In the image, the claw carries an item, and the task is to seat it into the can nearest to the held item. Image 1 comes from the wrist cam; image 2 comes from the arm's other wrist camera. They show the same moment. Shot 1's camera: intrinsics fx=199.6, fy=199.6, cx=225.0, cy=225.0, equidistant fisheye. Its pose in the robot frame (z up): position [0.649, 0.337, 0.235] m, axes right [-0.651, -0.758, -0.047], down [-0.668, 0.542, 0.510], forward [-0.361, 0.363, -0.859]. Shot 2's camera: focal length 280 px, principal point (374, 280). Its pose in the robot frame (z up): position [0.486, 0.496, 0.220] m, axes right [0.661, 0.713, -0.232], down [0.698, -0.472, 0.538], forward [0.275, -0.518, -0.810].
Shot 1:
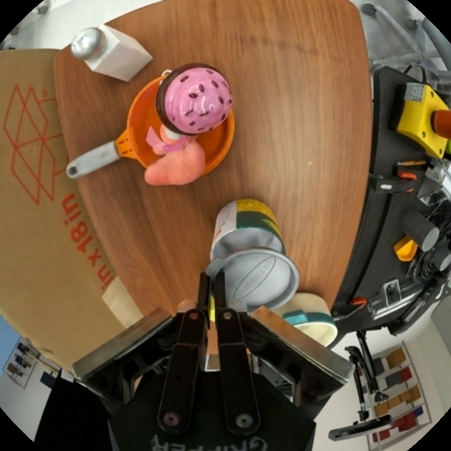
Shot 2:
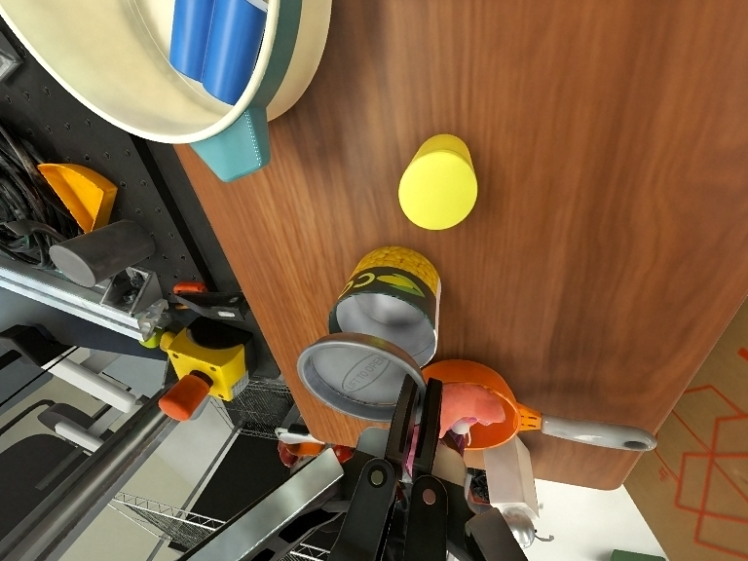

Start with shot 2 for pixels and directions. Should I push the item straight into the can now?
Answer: Not yet. Swing the item's rear end 5.7° closer to the camera, pivoting on its leading end. Move the item 2 mm right and 1 mm closer to the camera. Then guide it straight in.

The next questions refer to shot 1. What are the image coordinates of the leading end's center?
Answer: (253, 279)

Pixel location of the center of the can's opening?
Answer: (248, 258)

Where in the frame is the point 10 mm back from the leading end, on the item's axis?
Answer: (254, 288)

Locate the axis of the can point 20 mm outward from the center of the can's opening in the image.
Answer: (249, 275)

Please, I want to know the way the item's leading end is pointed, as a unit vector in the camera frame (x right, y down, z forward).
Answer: [0.04, -0.42, 0.91]

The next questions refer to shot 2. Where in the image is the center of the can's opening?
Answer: (380, 337)

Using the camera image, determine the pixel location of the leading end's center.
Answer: (364, 370)

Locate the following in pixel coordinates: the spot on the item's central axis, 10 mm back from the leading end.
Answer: (359, 388)

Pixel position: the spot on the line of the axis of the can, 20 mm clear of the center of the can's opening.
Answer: (372, 363)

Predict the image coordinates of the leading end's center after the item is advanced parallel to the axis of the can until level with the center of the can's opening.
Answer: (375, 337)

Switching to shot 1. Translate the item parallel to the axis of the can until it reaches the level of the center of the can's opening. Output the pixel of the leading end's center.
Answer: (251, 258)
